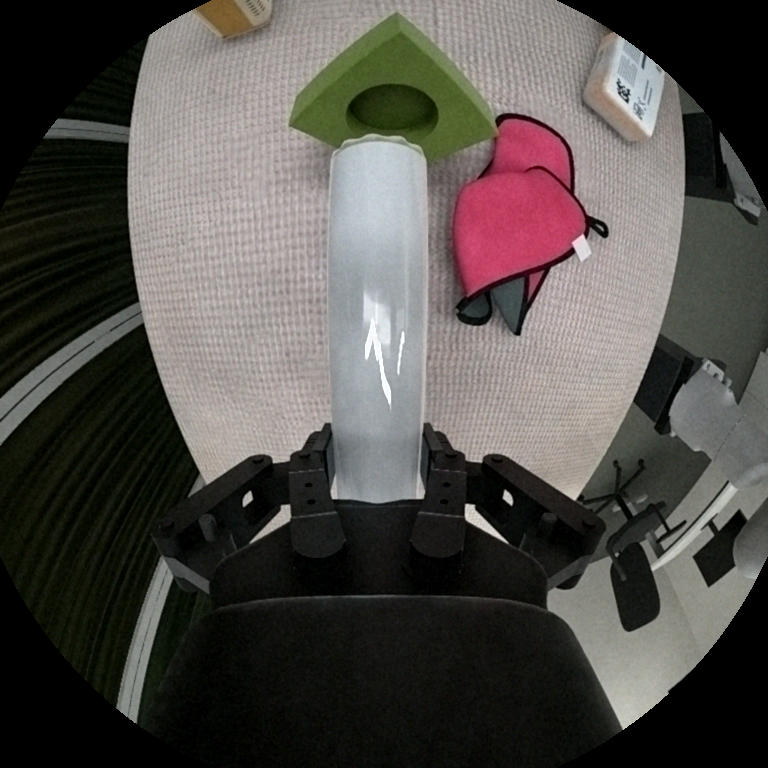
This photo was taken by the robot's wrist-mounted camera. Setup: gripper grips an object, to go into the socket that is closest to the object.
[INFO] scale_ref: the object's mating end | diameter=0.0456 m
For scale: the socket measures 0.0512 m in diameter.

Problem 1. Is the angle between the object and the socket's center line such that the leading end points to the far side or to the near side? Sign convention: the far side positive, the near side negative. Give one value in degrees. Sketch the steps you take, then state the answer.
Leading end at [378, 157]
50 mm back along its center line: [377, 250]
If it were straight, that would be at [378, 241]
The difference has a component of 11.5 px to the far side
At about 0.97 px/mm, that's 11.5 / 0.97 = 11.9 mm
Its tail end leans asin(11.9 / 50) = 14° that way, so its leading end points to the near side
So: -14
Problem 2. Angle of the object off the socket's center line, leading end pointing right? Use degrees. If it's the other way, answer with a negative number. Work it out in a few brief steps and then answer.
Leading end at [378, 157]
50 mm back along its center line: [377, 250]
If it were straight, that would be at [378, 241]
The difference has a component of 2.0 px left
At about 2.3 px/mm, that's 2.0 / 2.3 = 0.9 mm
Its tail end leans asin(0.9 / 50) = 1° that way, so its leading end points right
So: 1
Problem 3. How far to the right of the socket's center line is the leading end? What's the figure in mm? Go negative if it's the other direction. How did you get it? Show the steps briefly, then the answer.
Leading end at [378, 157], socket at [392, 117]
Gap along the axis ≈ 37.1 mm
Pushed straight in, it lands at [378, 114]
Its miss has a component of 13.7 px left
Scale that way ≈ 1.83 px/mm
Offset = 13.7 / 1.83 = 7.5 mm
So: -7.5
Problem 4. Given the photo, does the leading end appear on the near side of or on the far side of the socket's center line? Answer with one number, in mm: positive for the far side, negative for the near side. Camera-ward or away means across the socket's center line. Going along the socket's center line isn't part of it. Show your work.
Leading end at [378, 157], socket at [392, 117]
Gap along the axis ≈ 37.1 mm
Pushed straight in, it lands at [378, 114]
Its miss has a component of 3.8 px to the near side
Scale that way ≈ 1.24 px/mm
Offset = 3.8 / 1.24 = 3.1 mm
So: -3.1
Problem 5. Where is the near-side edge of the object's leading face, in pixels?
[376, 133]
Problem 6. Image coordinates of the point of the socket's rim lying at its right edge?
[438, 119]
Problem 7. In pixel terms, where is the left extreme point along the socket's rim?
[345, 119]
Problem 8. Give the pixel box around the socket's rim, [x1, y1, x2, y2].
[346, 83, 438, 146]
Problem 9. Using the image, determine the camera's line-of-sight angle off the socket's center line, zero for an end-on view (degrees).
39
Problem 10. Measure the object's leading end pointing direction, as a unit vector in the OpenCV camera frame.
[0.00, -0.97, -0.26]
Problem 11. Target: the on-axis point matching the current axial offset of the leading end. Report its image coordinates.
[394, 160]
